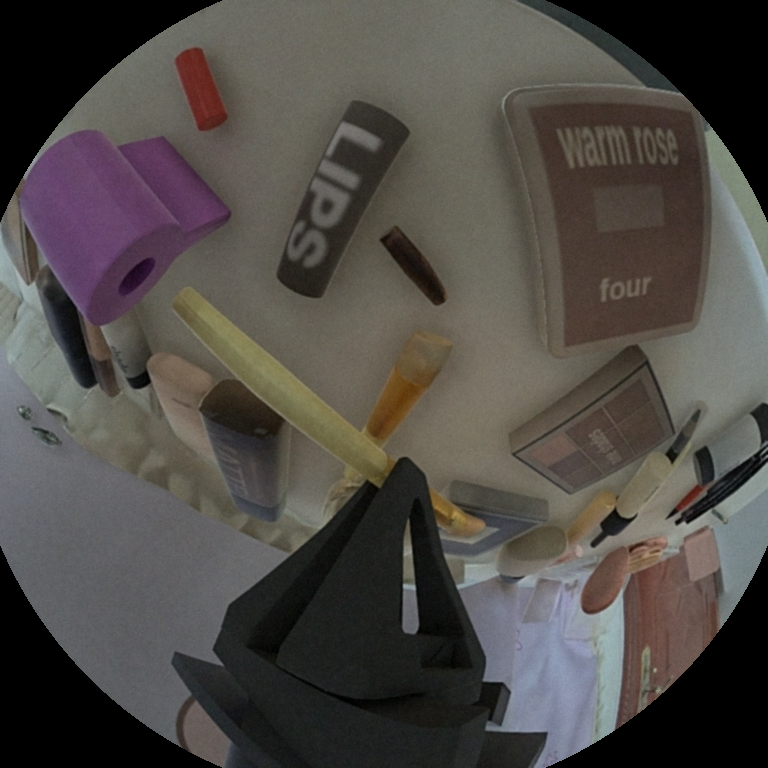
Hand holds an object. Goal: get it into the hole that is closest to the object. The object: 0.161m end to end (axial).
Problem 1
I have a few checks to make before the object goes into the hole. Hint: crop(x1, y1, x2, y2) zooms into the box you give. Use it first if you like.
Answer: crop(40, 180, 260, 400)
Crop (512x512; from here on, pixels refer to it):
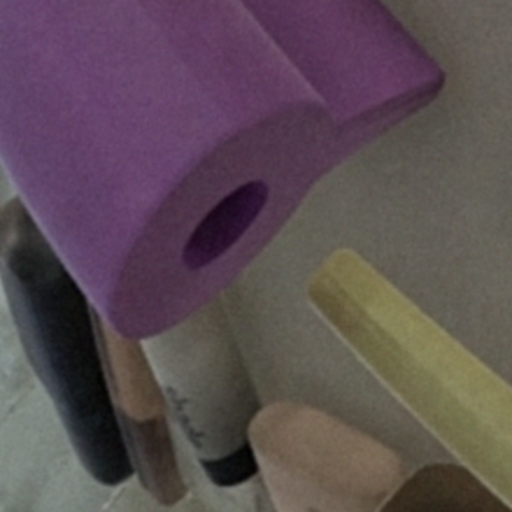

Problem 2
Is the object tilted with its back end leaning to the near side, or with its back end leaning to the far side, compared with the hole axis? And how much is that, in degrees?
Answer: Far side, 2 degrees

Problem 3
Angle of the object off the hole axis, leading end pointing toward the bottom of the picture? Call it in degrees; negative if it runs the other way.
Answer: 3

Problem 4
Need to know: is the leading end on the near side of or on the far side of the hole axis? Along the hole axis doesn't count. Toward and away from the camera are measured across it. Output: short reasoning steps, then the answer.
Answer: Leading end at (323, 269), hole at (225, 225)
Gap along the axis ≈ 11.2 mm
Pushed straight in, it lands at (263, 200)
Its miss has a component of 10.2 px to the far side
Scale that way ≈ 3.2 px/mm
Offset = 10.2 / 3.2 = 3.2 mm
So: Far side

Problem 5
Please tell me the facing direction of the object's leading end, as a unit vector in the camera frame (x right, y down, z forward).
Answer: [-0.61, -0.62, -0.50]

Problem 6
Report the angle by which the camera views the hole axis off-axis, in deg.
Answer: 67 degrees

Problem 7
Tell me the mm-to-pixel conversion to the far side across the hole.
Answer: 3.3
